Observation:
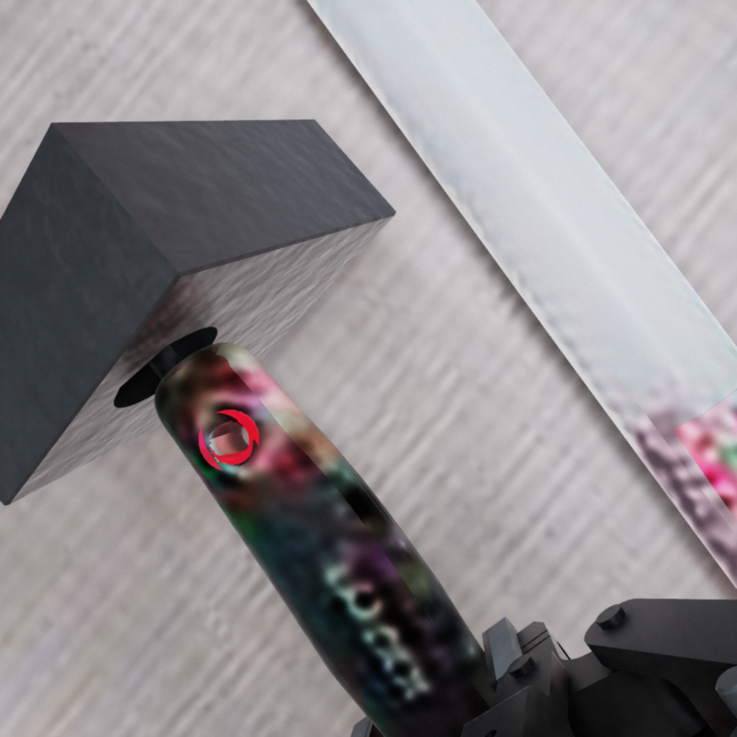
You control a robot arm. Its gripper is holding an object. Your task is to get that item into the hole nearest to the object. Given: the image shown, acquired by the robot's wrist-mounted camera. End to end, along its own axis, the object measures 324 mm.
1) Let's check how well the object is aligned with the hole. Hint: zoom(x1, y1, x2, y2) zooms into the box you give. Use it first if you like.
zoom(40, 230, 500, 690)
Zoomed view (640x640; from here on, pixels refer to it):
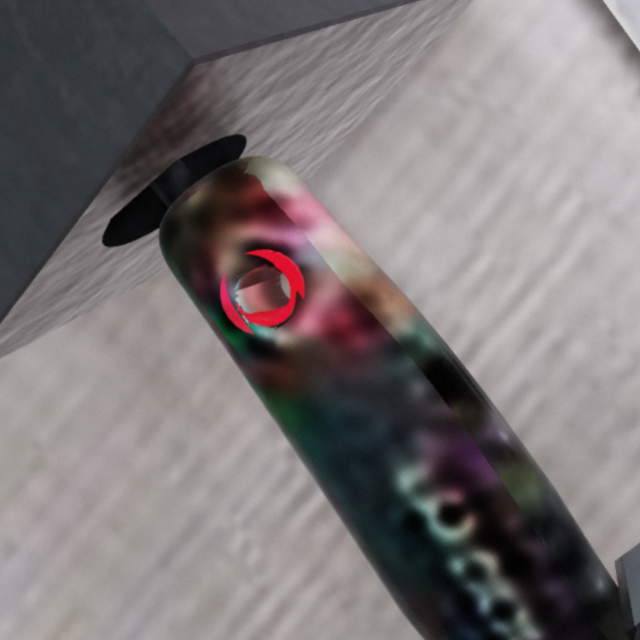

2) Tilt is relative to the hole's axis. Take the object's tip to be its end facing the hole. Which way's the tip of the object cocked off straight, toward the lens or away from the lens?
Toward

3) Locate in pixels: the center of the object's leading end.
(200, 185)

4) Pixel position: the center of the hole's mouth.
(176, 191)

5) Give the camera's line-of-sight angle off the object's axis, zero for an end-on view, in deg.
80°

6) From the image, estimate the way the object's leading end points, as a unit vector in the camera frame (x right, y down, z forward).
[-0.64, -0.77, 0.02]

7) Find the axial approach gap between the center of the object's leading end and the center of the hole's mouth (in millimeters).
1.8 mm

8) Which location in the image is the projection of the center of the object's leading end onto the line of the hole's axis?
(183, 199)

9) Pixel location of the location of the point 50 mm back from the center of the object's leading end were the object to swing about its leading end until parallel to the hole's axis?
(396, 417)

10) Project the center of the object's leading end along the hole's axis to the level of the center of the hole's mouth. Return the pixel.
(193, 177)
